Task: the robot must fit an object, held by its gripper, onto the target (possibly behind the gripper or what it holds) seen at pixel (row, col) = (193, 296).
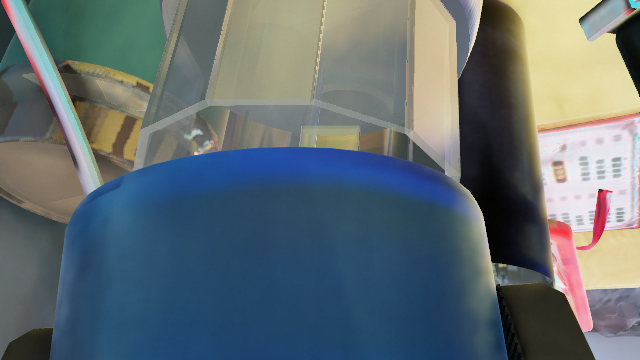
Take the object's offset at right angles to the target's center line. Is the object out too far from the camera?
No

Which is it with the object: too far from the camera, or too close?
Too close to the camera, 3.1 mm.

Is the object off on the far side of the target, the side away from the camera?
No

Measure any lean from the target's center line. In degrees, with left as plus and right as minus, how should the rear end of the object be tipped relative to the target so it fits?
+9°

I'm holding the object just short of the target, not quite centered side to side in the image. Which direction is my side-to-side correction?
Rightward.

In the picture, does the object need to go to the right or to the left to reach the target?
It needs to go to the right.

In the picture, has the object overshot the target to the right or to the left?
It has overshot to the left.
